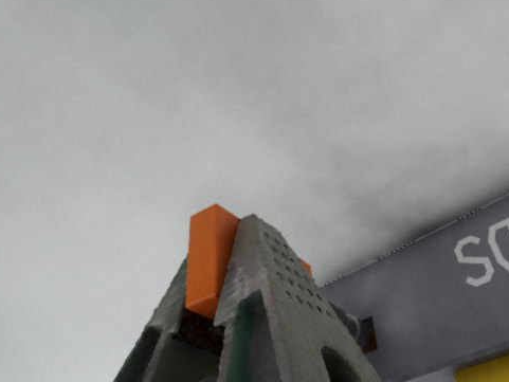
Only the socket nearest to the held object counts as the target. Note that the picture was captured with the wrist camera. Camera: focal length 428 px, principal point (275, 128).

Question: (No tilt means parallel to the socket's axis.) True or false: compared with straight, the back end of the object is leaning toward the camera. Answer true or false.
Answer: true

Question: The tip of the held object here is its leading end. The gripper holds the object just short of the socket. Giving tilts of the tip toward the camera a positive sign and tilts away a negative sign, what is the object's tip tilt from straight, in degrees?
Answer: -13°

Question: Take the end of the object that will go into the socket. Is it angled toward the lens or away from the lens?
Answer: Away from the lens
